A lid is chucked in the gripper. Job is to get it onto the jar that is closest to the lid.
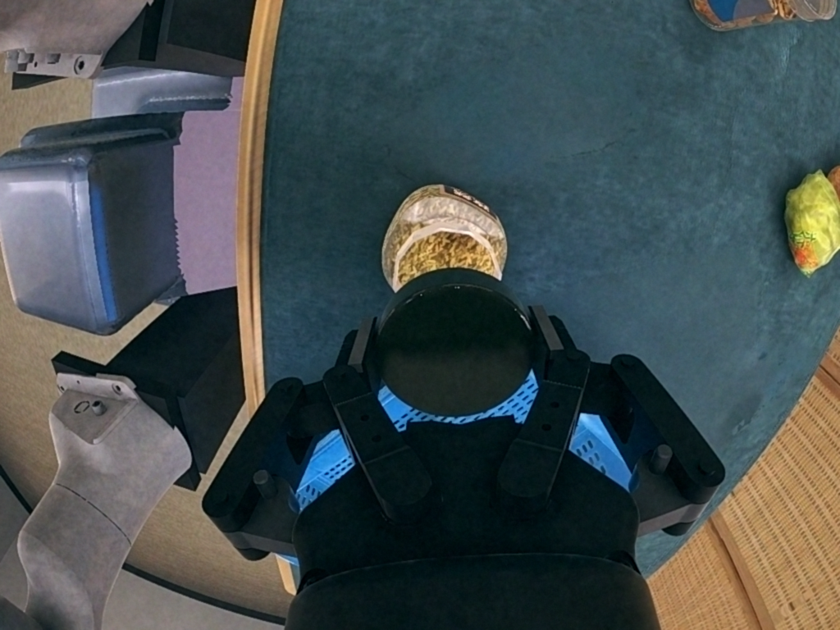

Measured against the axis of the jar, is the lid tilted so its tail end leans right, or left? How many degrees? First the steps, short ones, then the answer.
Leading end at (454, 336)
10 mm back along its center line: (455, 348)
If it were straight, that would be at (455, 348)
The difference has a component of 0.4 px left
At about 2.44 px/mm, that's 0.4 / 2.44 = 0.2 mm
Its tail end leans asin(0.2 / 10) = 1° that way, so its leading end points right
Answer: 1 degree left
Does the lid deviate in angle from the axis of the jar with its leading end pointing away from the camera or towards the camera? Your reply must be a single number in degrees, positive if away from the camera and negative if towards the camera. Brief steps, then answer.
If it were straight, the lid would be seen about 31° from end-on
It's seen about 31° from end-on
Its tail end leans 31 - 31 = 0°
Answer: 0
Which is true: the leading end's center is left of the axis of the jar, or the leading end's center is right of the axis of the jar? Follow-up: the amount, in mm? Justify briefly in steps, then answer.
Leading end at (454, 336), jar at (447, 281)
Gap along the axis ≈ 43.9 mm
Pushed straight on, it lands at (449, 293)
Its miss has a component of 0.9 px right
Scale that way ≈ 1.89 px/mm
Offset = 0.9 / 1.89 = 0.5 mm
Answer: 0.5 mm right
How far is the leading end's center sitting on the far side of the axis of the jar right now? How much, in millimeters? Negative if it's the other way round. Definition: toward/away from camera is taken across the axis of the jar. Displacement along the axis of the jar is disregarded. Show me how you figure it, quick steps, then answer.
Leading end at (454, 336), jar at (447, 281)
Gap along the axis ≈ 43.9 mm
Pushed straight on, it lands at (449, 293)
Its miss has a component of 13.0 px away from the camera
Scale that way ≈ 1.74 px/mm
Offset = 13.0 / 1.74 = 7.5 mm
Answer: 7.5
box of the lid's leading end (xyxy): [380, 266, 527, 393]
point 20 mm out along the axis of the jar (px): (448, 297)
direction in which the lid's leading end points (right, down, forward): [0.04, -0.47, 0.88]
